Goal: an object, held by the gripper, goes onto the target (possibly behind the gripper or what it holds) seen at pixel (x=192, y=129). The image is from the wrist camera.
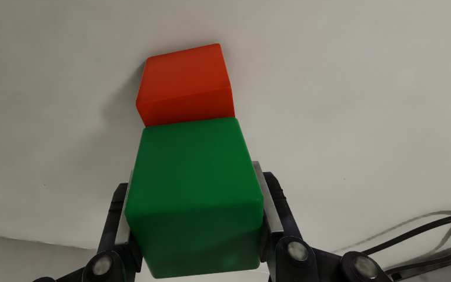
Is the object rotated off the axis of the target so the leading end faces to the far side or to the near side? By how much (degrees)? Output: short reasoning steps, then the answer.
If it were straight, the object would be seen about 51° from end-on
It's seen about 44° from end-on
Its rear end leans 51 - 44 = 7° to the near side, so its leading end points to the far side
So: Far side, 7°

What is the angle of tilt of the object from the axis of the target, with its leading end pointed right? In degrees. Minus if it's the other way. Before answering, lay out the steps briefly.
Leading end at (194, 155)
50 mm back along its center line: (199, 246)
If it were straight, that would be at (198, 253)
The difference has a component of 1.0 px right
At about 2.5 px/mm, that's 1.0 / 2.5 = 0.4 mm
Its rear end leans asin(0.4 / 50) = 0° that way
So: 0

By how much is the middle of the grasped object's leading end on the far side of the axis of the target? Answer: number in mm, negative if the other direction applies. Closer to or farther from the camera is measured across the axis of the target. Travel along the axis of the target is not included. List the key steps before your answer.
Leading end at (194, 155), target at (192, 129)
Gap along the axis ≈ 6.4 mm
Pushed straight on, it lands at (194, 147)
Its miss has a component of 17.2 px to the far side
Scale that way ≈ 1.19 px/mm
Offset = 17.2 / 1.19 = 14.5 mm
So: 14.5

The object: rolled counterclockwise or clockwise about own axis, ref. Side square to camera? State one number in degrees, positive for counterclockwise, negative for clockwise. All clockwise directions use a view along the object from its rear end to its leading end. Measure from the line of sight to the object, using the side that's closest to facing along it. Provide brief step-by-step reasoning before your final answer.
Across its leading end, its midline runs from (152, 160) to (237, 150)
Square to the camera, that would run from (151, 158) to (237, 153)
So it's rolled about 4° counterclockwise
So: 4

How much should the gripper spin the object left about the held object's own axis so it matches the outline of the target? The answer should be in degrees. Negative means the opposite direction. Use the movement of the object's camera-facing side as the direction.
5

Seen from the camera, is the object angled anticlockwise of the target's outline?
No

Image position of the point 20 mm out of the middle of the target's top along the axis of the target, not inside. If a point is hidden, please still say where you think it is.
(193, 159)
